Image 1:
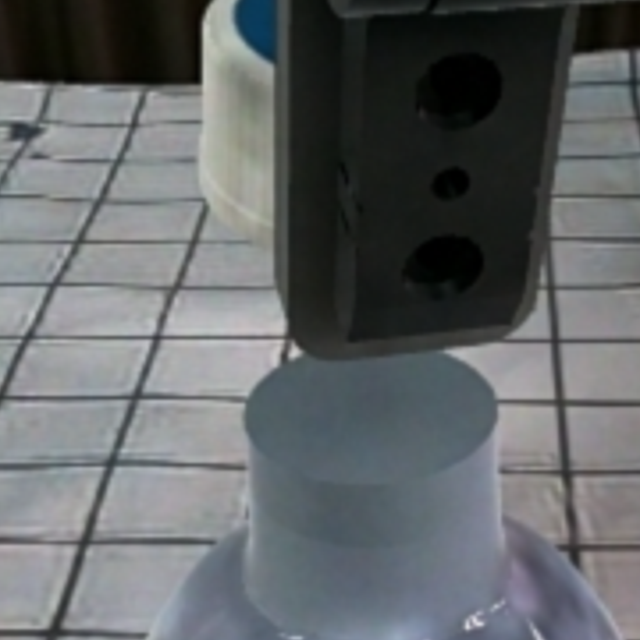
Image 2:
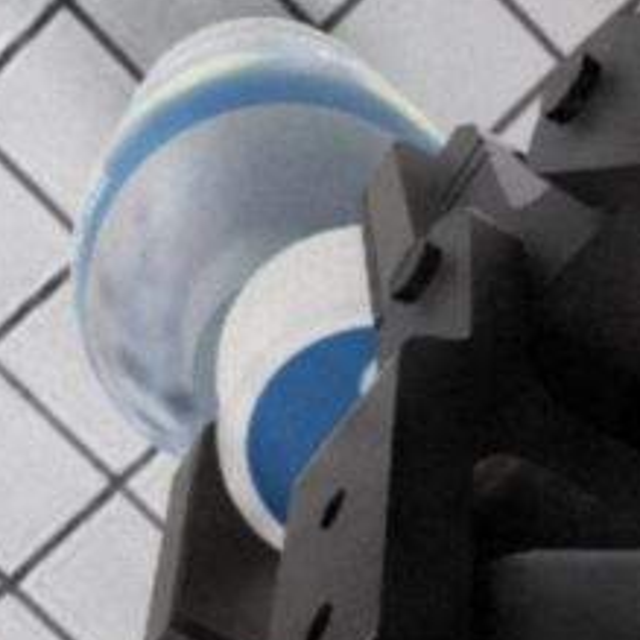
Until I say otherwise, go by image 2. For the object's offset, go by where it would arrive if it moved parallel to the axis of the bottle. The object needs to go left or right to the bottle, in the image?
Left
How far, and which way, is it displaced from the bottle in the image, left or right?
7.8 mm right
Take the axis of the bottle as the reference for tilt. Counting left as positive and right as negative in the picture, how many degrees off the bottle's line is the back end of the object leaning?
4°
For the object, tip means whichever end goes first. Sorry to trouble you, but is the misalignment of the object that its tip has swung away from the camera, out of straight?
No
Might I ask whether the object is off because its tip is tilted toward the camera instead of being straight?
Yes
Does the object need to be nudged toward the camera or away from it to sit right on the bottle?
Away from it
